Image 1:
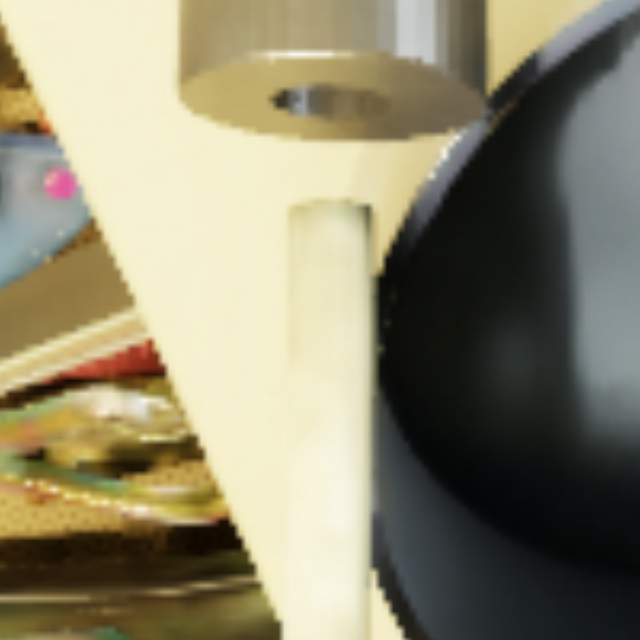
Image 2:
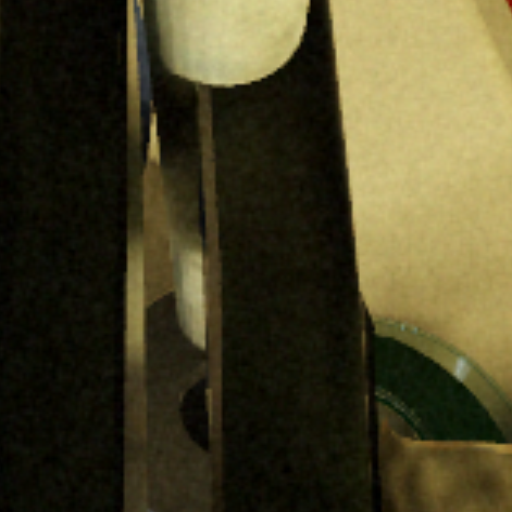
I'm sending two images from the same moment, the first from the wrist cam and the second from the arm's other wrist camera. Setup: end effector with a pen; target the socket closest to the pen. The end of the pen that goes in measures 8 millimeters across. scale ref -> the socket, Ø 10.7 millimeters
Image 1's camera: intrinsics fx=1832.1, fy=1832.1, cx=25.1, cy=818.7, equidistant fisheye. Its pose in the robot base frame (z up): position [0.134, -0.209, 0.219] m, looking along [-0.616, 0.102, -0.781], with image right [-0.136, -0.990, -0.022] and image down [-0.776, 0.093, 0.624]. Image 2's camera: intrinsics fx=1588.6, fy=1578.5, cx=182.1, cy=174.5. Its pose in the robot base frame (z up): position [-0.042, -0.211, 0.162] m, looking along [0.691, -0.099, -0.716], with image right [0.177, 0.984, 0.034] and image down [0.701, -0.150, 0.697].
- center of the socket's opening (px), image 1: [332, 102]
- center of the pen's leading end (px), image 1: [330, 206]
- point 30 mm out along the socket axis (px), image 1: [323, 439]
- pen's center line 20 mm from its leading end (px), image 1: [329, 422]
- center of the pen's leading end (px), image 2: [218, 314]
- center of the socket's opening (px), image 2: [232, 405]
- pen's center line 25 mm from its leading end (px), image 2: [219, 259]
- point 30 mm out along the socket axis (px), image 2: [247, 372]
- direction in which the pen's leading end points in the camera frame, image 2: [0.02, 0.27, 0.96]
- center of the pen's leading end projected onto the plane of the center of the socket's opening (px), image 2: [215, 324]
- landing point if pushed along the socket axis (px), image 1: [332, 128]
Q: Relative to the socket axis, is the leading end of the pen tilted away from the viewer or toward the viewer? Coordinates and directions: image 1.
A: toward
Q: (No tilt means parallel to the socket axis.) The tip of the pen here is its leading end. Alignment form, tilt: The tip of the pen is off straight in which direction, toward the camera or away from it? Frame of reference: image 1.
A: The tip is off straight by 2° toward the camera.
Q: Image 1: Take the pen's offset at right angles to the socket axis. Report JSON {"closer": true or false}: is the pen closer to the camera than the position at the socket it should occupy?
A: {"closer": false}
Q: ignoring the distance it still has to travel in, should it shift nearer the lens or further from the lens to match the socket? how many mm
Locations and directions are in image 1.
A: nearer the lens, 8.5 mm
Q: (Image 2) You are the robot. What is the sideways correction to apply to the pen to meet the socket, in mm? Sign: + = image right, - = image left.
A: +1.6 mm
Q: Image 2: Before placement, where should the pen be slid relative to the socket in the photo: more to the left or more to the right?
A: It should be slid more to the right.
